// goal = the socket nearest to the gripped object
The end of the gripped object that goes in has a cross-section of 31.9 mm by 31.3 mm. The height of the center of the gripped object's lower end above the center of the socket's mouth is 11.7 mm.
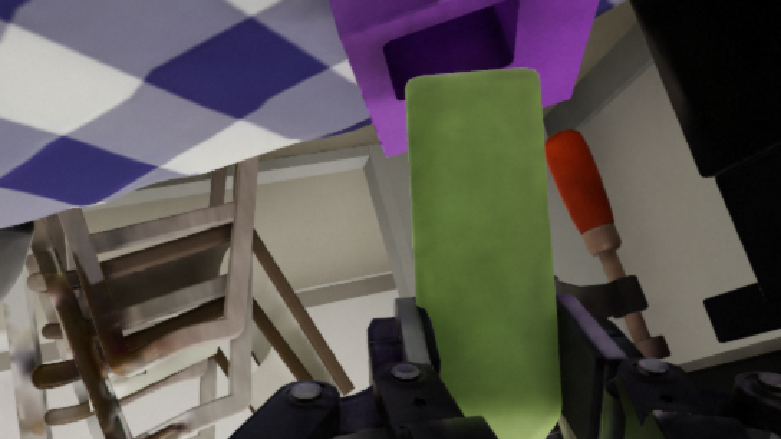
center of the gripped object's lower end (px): [467, 89]
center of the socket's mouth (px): [452, 54]
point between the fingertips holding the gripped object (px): [479, 332]
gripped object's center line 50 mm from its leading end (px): [478, 282]
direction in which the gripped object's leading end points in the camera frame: [-0.04, -1.00, 0.09]
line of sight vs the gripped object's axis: 72°
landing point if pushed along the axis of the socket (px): [453, 50]
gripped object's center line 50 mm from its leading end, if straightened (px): [528, 271]
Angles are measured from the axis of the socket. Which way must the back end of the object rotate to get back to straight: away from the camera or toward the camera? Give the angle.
Toward the camera, 6°
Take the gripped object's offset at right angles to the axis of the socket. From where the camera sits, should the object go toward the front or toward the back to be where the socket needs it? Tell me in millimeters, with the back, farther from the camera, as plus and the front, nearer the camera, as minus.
+1.8 mm
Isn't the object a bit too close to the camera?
Yes
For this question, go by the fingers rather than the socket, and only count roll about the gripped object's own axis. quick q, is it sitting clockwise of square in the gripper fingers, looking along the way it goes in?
no
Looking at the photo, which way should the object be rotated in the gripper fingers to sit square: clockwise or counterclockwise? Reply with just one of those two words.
clockwise
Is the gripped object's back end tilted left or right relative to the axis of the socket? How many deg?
left, 14°
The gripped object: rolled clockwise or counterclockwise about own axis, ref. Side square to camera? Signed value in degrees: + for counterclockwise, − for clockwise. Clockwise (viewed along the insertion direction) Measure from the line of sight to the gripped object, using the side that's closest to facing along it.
-5
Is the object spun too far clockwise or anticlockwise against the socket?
clockwise
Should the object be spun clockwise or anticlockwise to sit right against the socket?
anticlockwise
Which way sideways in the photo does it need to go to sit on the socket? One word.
left
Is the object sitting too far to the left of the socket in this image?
No
